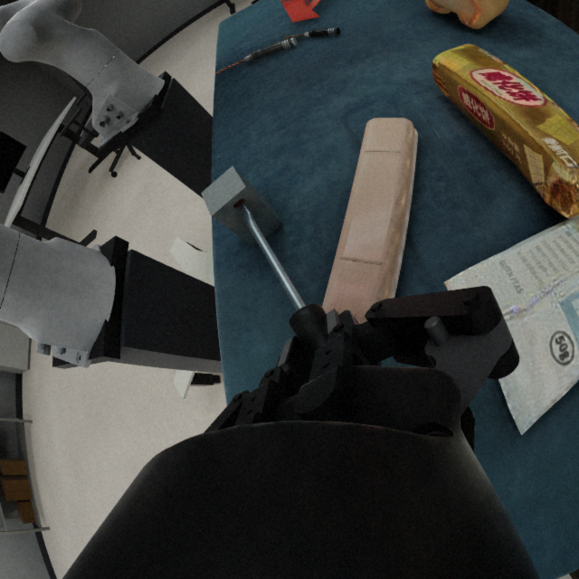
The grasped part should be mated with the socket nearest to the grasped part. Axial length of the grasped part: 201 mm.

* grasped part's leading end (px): (241, 207)
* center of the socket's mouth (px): (239, 203)
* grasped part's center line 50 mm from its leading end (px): (267, 251)
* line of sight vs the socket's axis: 43°
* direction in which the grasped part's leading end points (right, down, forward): [-0.45, -0.76, 0.47]
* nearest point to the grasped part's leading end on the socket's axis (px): (240, 205)
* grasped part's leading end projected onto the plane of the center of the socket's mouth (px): (240, 205)

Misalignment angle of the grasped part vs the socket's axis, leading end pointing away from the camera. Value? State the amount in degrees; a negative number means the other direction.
1

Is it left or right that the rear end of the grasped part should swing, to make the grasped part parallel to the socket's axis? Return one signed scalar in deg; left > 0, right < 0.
1

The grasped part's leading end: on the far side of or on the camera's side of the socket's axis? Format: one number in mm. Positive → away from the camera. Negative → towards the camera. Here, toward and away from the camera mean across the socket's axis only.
2.5
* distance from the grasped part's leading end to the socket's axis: 2.5 mm
